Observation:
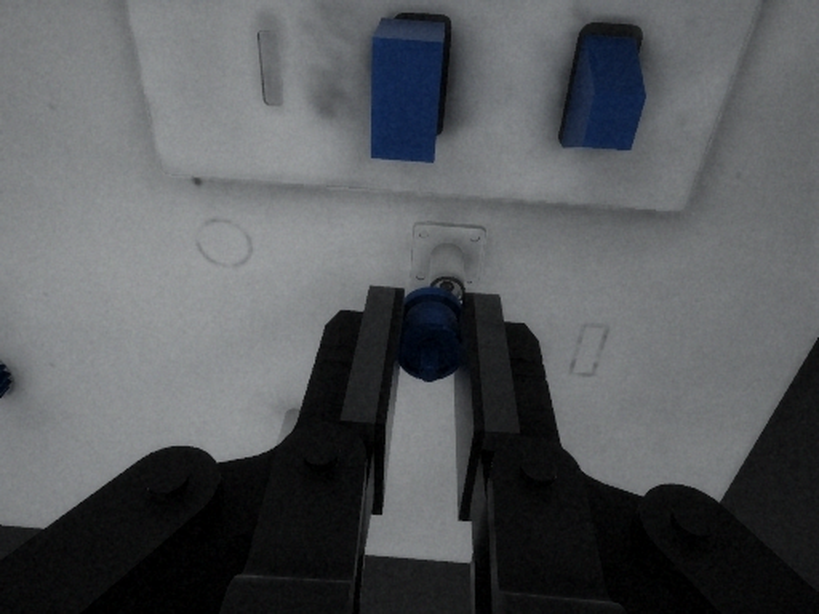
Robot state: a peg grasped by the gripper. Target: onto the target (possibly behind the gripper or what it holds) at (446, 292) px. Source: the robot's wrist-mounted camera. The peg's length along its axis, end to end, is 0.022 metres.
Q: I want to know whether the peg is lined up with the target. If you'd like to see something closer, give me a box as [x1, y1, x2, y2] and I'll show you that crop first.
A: [260, 200, 500, 440]
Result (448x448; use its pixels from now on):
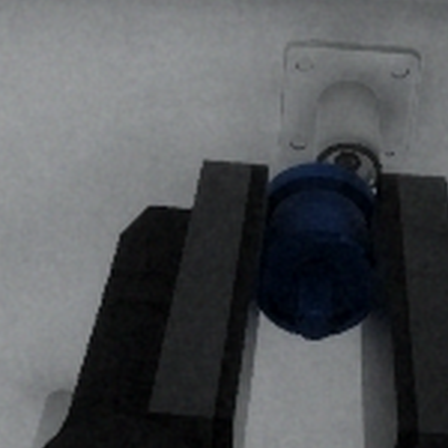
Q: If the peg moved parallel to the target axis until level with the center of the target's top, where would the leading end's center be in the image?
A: [320, 161]
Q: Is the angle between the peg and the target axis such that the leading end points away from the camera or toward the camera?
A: away
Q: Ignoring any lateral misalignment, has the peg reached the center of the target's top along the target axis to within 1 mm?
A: no
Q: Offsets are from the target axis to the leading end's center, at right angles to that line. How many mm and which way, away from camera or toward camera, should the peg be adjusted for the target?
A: 1.7 mm away from the camera.
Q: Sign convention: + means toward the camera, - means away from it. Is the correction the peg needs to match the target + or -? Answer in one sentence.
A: The correction is -.
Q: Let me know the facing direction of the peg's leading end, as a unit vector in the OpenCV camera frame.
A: [0.05, -0.48, 0.88]
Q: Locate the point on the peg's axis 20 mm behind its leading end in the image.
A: [314, 315]
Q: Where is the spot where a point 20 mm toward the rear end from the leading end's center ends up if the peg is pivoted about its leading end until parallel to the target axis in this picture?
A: [312, 336]
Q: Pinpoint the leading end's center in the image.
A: [317, 215]
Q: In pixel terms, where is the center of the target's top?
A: [347, 173]
